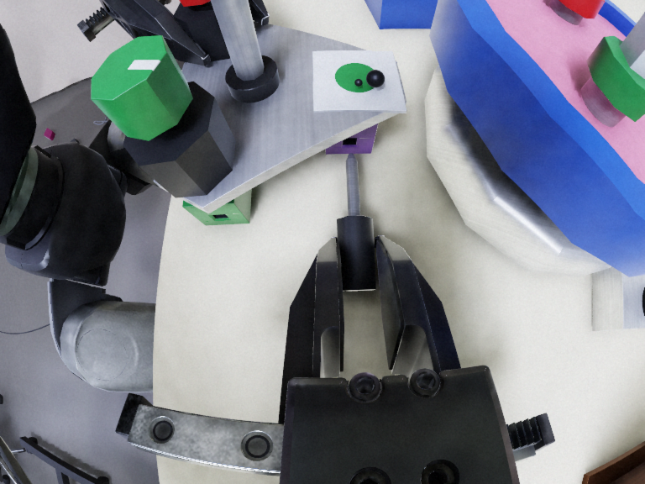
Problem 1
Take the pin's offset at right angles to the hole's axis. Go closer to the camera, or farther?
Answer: Farther.

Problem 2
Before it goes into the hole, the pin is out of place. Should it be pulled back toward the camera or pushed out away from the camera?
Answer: Pushed out

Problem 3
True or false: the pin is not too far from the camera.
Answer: True

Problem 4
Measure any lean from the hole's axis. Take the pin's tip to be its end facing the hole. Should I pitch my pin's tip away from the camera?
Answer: Yes.

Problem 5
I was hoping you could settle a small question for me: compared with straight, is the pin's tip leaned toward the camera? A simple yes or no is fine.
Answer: Yes
